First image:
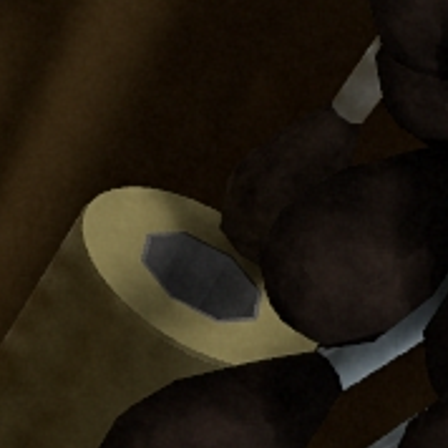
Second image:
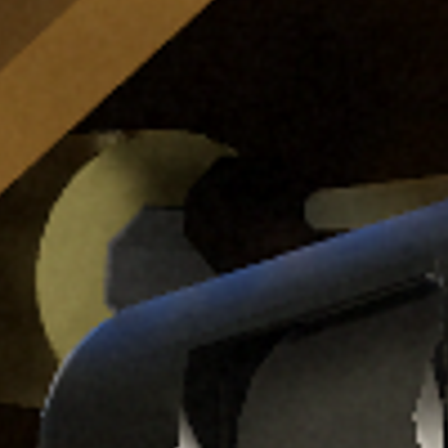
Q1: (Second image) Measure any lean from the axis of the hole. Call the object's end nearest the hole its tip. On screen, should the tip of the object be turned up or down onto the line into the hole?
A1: up

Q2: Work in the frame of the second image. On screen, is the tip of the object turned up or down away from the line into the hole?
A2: down

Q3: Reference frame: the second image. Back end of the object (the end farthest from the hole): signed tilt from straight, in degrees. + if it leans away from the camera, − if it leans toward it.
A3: 3°

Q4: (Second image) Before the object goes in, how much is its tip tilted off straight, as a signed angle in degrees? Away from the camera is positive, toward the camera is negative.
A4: -3°

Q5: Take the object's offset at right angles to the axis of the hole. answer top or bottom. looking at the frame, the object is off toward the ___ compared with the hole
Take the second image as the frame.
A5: top

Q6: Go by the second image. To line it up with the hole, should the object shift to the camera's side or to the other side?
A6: the camera's side
